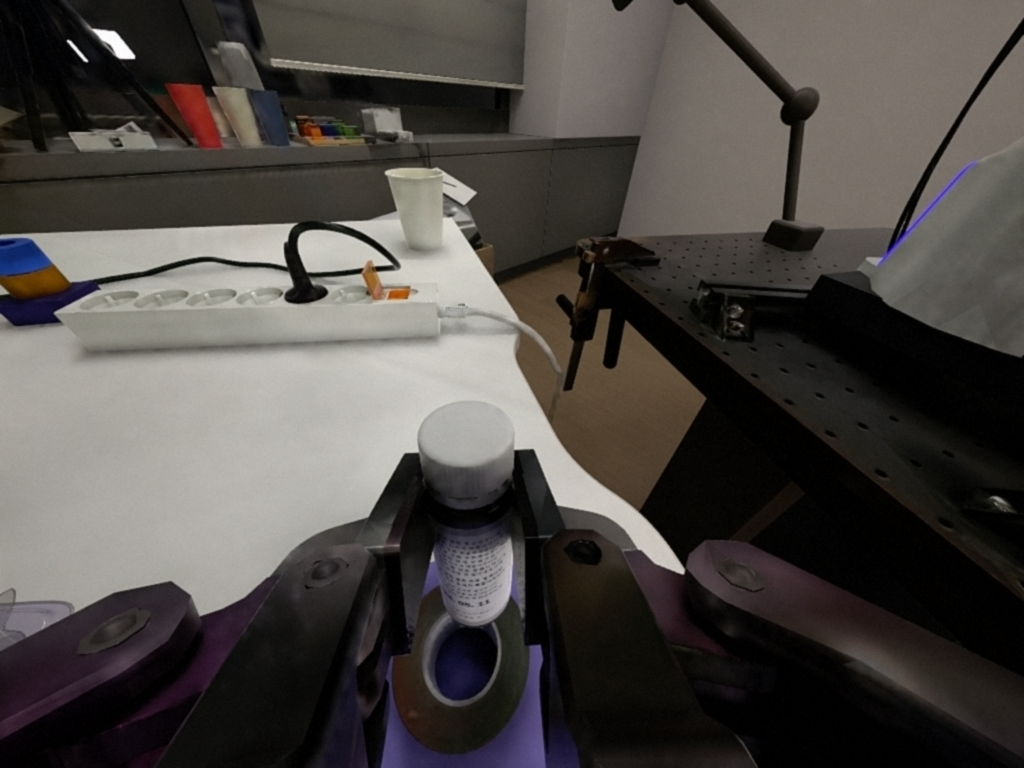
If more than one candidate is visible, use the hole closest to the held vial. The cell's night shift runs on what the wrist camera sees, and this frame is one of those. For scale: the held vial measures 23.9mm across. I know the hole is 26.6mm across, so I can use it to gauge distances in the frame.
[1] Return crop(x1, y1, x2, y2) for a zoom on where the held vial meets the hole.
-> crop(260, 358, 670, 768)
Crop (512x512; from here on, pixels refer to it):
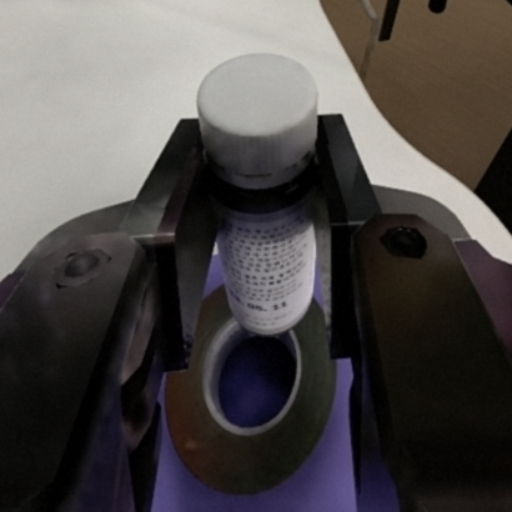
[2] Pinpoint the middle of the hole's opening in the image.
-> (252, 366)
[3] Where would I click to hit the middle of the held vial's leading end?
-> (271, 289)
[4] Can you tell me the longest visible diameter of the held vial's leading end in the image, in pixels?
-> 92 px
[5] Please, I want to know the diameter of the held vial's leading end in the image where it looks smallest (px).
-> 81 px
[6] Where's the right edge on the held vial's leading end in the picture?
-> (312, 290)
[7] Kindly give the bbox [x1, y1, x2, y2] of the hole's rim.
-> [207, 314, 296, 427]
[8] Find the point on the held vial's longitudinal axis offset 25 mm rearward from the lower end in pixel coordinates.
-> (268, 244)
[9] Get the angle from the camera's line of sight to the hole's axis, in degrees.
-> 11°
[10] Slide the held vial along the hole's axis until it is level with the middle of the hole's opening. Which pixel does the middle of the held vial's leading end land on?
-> (273, 317)
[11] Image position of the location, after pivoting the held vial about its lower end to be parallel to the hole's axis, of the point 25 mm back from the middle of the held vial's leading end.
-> (267, 254)
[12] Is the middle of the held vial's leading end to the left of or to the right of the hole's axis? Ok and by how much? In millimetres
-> Right, 6 mm
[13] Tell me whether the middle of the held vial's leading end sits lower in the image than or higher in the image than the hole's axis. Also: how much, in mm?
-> Higher, 12 mm
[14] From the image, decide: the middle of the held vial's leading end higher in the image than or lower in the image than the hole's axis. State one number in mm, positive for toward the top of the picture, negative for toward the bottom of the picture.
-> 12
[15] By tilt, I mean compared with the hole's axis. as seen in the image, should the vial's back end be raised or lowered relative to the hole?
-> it should be lowered.
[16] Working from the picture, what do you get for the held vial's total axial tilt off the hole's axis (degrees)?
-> 5°
